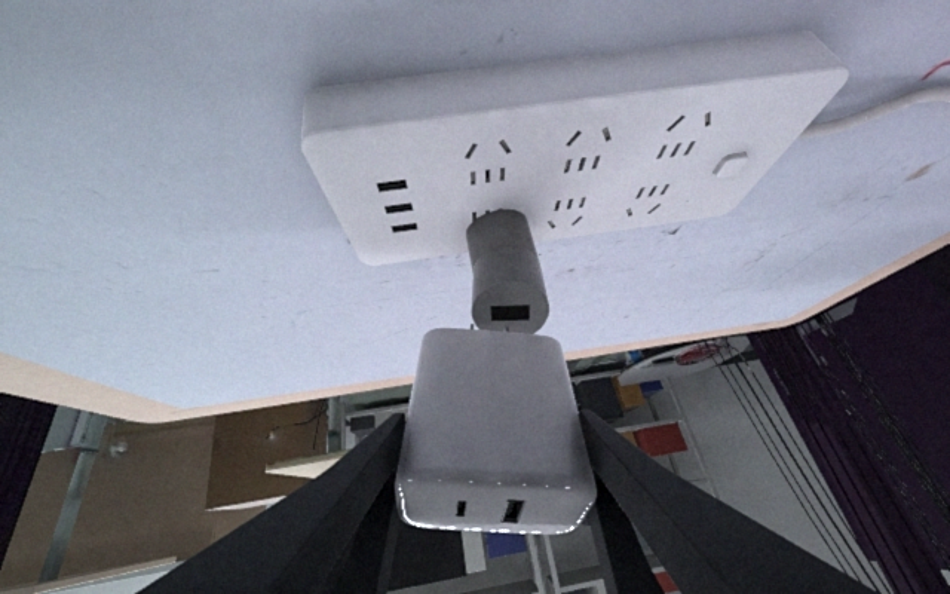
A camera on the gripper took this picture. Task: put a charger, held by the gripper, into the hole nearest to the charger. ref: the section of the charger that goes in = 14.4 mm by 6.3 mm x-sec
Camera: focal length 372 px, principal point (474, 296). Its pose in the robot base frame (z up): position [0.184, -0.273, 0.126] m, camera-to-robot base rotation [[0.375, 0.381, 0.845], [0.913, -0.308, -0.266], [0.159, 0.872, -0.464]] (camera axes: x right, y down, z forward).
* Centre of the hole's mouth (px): (510, 313)
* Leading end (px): (488, 327)
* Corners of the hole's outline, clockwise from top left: (490, 305), (530, 304), (529, 320), (490, 321)
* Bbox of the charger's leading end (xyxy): [469, 321, 508, 334]
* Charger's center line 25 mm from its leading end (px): (489, 378)
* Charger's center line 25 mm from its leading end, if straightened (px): (489, 378)
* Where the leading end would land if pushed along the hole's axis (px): (488, 303)

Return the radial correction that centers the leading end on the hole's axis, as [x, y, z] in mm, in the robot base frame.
[7.4, 6.5, 3.7]

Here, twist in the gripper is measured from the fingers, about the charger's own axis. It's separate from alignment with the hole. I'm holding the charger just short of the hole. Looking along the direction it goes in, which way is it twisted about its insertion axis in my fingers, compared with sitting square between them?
Clockwise

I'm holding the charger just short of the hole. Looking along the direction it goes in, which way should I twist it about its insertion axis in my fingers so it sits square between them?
Counterclockwise

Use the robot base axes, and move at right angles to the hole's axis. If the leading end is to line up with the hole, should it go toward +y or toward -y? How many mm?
7 mm +y

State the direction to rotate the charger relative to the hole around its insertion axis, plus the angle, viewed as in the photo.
counterclockwise, 9°

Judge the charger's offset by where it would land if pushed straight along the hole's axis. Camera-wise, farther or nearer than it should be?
Nearer

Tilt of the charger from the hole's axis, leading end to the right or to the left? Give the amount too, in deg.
1 degree left

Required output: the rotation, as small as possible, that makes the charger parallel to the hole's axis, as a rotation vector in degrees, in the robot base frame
[1, 0, 0]

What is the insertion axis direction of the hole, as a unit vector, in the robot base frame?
[0.44, 0.00, -0.90]
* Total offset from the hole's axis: 11 mm
